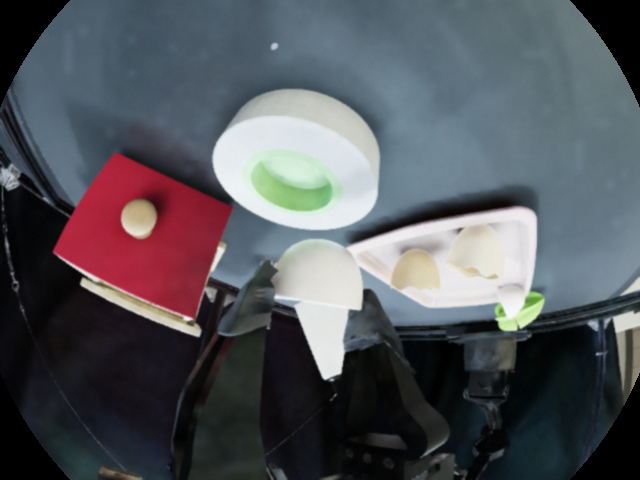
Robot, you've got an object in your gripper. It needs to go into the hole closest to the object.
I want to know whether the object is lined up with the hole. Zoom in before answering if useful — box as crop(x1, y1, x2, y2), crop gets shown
crop(190, 110, 470, 390)
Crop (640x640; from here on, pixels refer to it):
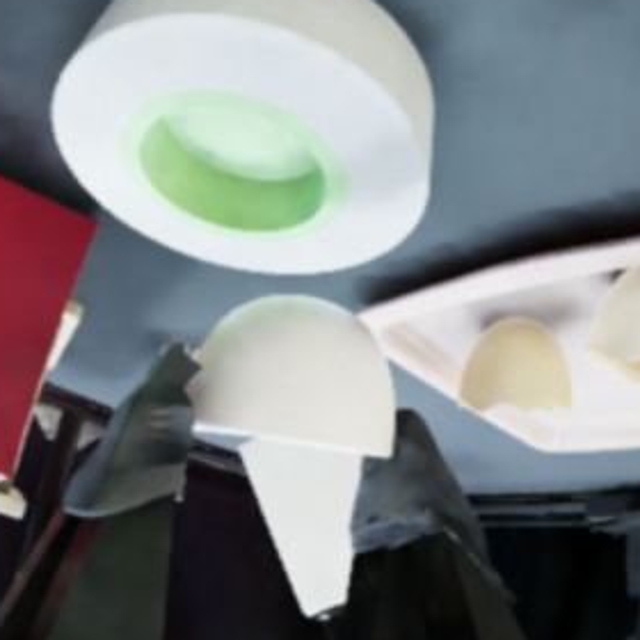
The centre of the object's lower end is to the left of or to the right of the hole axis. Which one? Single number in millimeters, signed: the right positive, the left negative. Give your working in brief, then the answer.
Leading end at (307, 301), hole at (230, 177)
Gap along the axis ≈ 23.7 mm
Pushed straight in, it lands at (327, 202)
Its miss has a component of 100.3 px to the right
Scale that way ≈ 4.76 px/mm
Offset = 100.3 / 4.76 = 21.1 mm
So: 21.1
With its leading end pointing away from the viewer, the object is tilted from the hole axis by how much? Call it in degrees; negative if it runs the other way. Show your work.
If it were straight, the object would be seen about 65° from end-on
It's seen about 75° from end-on
Its tail end leans 75 - 65 = 10° away from the viewer, so its leading end points toward the viewer
So: -10
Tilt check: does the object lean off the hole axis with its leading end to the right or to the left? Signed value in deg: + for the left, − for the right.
3
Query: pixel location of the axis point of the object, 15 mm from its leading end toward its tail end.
(293, 379)
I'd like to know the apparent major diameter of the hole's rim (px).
193
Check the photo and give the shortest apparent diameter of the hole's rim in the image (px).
115
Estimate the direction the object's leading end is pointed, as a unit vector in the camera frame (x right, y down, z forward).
[0.17, -0.95, 0.27]
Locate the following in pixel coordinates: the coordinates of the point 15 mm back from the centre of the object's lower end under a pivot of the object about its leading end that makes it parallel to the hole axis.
(291, 376)
